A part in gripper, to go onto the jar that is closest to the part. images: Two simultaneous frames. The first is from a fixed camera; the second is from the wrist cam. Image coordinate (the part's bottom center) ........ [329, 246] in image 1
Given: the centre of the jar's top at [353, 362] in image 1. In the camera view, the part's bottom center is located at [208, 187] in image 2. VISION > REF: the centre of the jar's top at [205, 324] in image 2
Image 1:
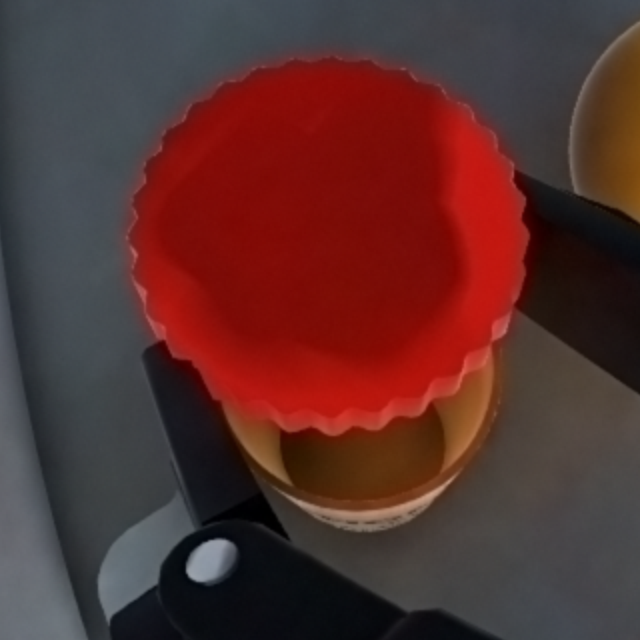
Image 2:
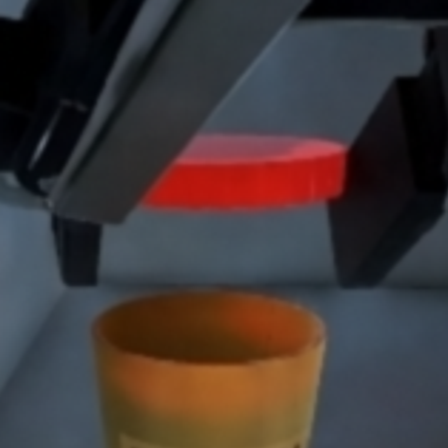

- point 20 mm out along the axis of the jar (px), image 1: [349, 314]
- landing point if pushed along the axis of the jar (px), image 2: [206, 311]
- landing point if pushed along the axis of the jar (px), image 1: [336, 317]
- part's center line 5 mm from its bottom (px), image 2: [209, 161]
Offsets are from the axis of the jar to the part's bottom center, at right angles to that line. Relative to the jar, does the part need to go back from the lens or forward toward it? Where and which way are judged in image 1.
Forward toward the lens, 7 mm.
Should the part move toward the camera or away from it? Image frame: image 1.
toward
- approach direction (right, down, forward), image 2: [0.05, 0.94, 0.34]
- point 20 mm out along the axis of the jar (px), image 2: [207, 224]
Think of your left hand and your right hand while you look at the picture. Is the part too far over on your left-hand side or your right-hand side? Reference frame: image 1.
It's too far over on the left-hand side.
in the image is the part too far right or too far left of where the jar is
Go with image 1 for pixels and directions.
too far left
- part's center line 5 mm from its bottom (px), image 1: [327, 227]
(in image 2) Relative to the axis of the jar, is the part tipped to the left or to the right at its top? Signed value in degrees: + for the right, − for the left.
1.0
